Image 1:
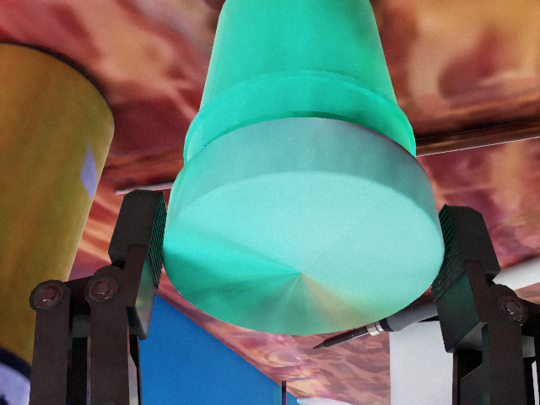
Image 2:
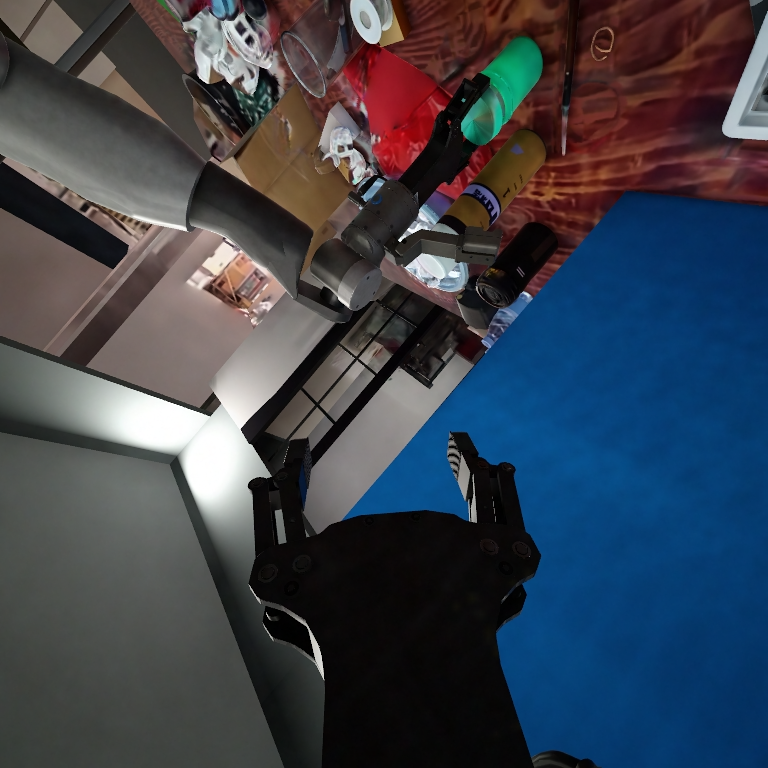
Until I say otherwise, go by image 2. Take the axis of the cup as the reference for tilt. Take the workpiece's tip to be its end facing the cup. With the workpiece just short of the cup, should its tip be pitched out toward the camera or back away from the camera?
Back away from the camera
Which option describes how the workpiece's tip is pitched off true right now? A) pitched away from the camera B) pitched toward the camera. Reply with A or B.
B
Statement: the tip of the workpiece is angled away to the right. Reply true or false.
true
